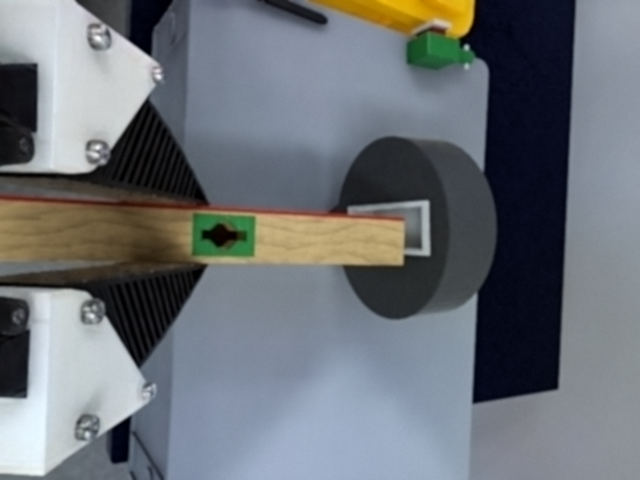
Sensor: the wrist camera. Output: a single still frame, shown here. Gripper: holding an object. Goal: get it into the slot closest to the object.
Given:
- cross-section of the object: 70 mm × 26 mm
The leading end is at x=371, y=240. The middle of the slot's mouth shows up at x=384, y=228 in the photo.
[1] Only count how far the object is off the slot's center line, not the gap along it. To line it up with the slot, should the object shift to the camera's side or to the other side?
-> the other side

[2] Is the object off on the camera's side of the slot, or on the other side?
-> the camera's side

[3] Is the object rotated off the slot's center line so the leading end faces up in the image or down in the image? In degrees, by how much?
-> 4° down

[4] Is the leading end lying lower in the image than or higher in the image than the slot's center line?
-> Lower

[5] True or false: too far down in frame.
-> True

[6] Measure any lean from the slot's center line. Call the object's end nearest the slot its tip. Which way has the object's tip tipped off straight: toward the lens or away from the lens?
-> Toward the lens, by 6°.

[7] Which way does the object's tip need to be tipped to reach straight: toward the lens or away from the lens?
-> Away from the lens, by 6°.
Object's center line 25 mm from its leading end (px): x=335, y=238
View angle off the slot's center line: 52°
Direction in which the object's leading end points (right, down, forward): [0.91, 0.03, 0.42]
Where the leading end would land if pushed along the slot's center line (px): x=392, y=239
